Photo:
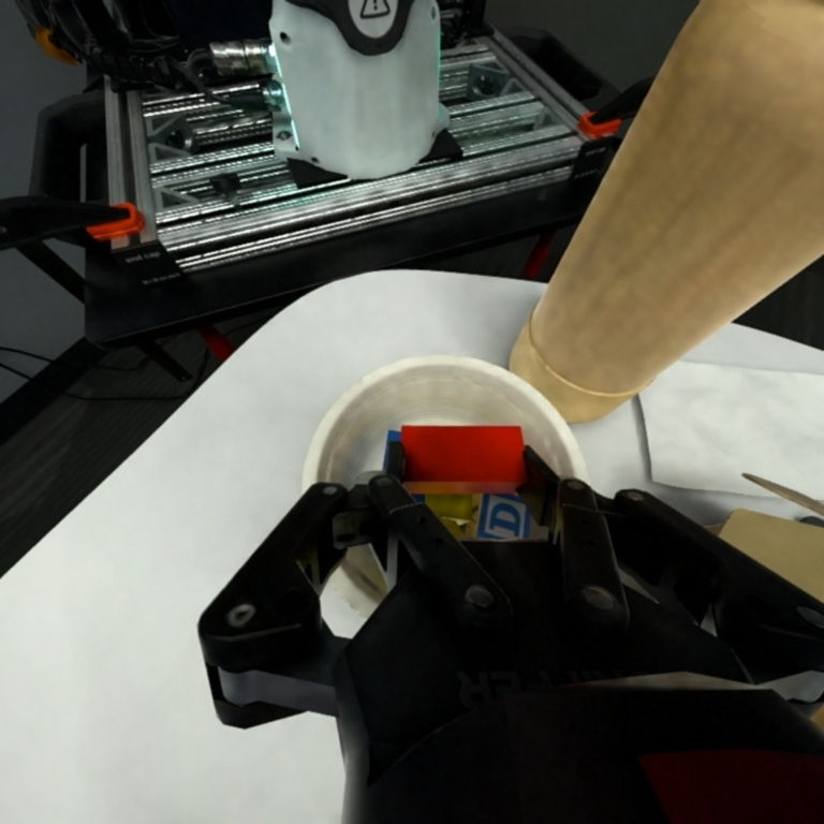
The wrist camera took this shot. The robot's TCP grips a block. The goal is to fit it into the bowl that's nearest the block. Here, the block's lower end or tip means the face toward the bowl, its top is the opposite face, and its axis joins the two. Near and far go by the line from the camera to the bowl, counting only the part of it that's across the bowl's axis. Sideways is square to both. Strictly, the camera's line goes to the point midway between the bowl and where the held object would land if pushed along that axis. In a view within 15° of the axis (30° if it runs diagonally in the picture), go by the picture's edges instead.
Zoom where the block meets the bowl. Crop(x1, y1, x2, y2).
crop(220, 200, 680, 660)
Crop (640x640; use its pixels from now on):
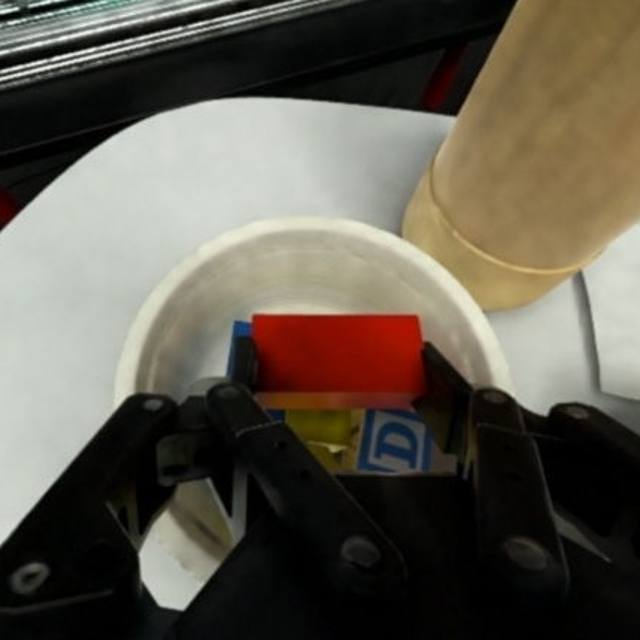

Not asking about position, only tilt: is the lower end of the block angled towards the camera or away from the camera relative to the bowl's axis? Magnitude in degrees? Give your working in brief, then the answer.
If it were straight, the block would be seen about 17° from end-on
It's seen about 19° from end-on
Its top leans 19 - 17 = 2° away from the camera, so its lower end points towards the camera
Final answer: Towards, 2 deg

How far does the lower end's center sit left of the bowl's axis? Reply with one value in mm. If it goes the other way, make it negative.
-2.4

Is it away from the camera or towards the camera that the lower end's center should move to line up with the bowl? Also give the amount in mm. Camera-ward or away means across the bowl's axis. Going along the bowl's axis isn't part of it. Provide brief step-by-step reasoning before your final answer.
Lower end at (327, 373), bowl at (315, 382)
Gap along the axis ≈ 1.0 mm
Pushed straight in, it lands at (326, 374)
Its miss has a component of 12.1 px away from the camera
Scale that way ≈ 2.47 px/mm
Offset = 12.1 / 2.47 = 4.9 mm
Final answer: Towards, 4.9 mm

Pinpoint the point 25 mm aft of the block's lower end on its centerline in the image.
(338, 352)

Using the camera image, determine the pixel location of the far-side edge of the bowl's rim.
(386, 247)

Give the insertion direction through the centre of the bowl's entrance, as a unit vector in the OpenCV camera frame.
[-0.02, 0.41, 0.91]

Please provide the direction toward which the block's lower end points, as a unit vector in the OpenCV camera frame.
[-0.04, 0.44, 0.90]

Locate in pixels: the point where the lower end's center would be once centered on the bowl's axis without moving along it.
(315, 381)

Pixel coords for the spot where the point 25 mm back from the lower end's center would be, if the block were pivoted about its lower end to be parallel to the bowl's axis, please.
(337, 354)
